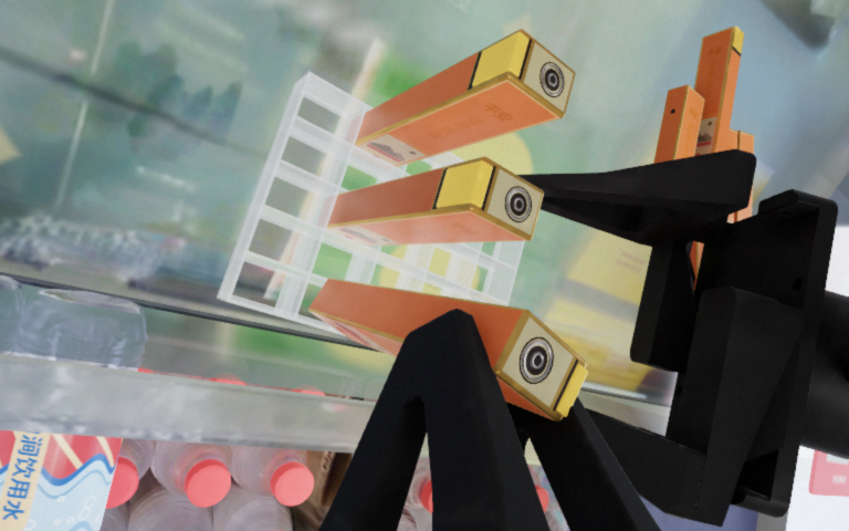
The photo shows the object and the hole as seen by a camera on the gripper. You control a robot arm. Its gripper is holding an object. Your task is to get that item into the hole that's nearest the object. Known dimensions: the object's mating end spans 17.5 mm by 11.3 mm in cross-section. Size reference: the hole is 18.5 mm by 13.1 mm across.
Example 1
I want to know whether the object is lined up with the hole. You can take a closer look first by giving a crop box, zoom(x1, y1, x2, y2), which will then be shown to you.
zoom(240, 220, 450, 430)
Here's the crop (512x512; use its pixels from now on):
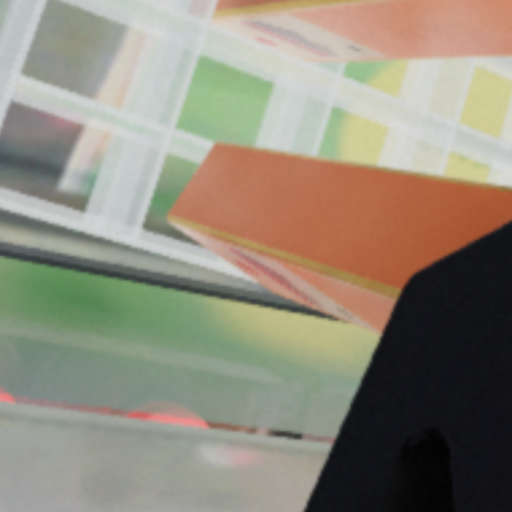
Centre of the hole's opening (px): [223, 209]
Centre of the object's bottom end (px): [245, 217]
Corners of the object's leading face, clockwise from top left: [215, 137], [323, 216], [275, 294], [161, 218]
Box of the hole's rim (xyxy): [137, 136, 303, 279]
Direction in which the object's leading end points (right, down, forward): [-0.53, -0.04, 0.84]
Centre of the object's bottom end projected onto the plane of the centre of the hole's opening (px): [224, 212]

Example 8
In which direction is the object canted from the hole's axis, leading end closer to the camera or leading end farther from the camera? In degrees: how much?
Farther, 0.2 deg

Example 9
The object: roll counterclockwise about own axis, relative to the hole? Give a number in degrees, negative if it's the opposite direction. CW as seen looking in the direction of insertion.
-15.8

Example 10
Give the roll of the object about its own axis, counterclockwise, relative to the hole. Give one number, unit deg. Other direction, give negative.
-15.8
